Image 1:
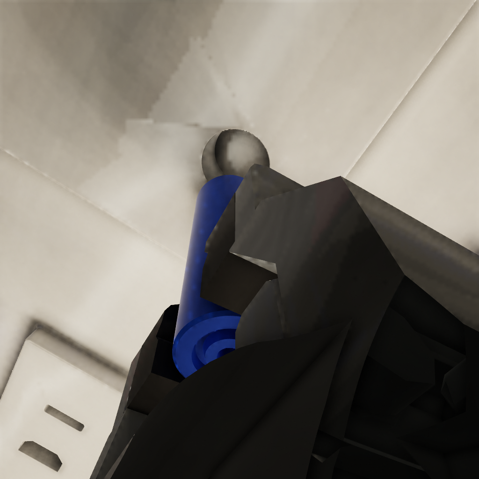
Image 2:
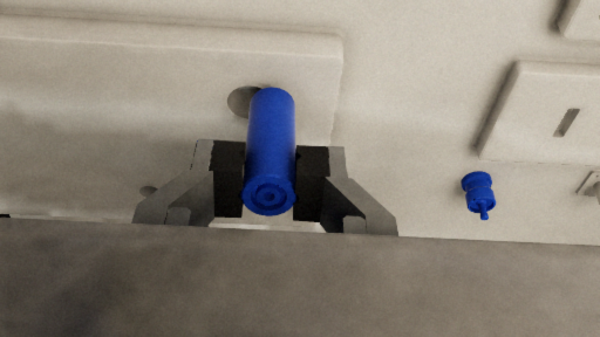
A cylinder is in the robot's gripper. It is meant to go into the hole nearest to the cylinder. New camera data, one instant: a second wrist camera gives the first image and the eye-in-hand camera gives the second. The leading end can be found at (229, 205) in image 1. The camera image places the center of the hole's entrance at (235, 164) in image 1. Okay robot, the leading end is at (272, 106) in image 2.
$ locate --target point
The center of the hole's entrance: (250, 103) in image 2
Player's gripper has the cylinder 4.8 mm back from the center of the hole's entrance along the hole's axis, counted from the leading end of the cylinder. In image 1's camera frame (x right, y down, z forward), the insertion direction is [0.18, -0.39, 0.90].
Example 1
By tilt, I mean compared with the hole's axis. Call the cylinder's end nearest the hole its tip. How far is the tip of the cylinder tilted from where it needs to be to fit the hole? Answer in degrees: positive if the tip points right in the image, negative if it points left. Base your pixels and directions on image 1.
-11°

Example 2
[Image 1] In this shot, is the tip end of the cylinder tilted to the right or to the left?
It's tilted to the left.

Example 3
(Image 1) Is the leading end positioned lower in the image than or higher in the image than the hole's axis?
lower

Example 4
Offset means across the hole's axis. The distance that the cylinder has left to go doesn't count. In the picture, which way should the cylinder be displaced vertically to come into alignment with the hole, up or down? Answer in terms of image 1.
Up

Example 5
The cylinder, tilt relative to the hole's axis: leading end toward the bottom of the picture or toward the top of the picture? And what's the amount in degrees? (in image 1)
7 degrees up
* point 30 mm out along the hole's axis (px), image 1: (204, 202)
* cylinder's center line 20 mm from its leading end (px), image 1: (229, 248)
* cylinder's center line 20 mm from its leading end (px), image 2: (271, 138)
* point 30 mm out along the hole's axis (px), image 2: (245, 167)
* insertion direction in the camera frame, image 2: [0.00, -0.78, 0.63]
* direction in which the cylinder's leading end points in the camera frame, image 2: [-0.01, -0.62, 0.79]
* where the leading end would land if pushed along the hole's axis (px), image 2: (272, 96)
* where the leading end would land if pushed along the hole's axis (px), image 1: (233, 199)
